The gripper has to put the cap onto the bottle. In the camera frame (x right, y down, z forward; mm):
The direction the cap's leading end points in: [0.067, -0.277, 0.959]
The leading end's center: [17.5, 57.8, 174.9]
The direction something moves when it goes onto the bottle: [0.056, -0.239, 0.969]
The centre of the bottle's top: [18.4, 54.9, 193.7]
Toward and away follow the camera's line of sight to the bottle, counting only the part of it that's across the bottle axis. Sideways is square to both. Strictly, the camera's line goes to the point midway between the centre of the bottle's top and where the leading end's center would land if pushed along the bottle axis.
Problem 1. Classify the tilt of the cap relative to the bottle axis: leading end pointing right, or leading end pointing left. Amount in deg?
1 degree right
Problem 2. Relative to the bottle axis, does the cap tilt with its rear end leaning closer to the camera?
No
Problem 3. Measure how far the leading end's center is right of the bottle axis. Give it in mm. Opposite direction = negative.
0.2
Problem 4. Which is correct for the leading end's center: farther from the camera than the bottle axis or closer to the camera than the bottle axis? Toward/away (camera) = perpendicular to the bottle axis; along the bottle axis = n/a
Closer
